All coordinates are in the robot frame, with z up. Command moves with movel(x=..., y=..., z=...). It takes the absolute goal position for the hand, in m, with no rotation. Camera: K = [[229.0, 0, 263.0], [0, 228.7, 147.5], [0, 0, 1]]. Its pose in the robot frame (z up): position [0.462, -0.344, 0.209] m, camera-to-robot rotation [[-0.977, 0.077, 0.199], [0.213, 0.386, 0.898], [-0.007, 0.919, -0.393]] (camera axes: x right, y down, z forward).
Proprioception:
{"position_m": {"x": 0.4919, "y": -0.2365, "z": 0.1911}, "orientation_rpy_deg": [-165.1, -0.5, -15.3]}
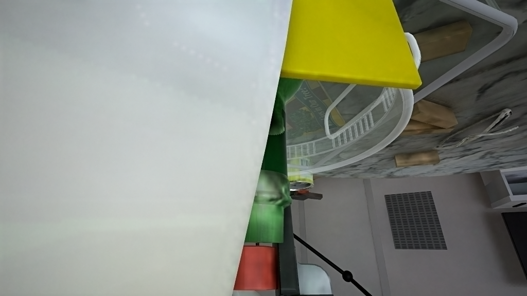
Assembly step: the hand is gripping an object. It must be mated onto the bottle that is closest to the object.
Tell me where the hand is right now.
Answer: {"x": 0.4919, "y": -0.2365, "z": 0.1911}
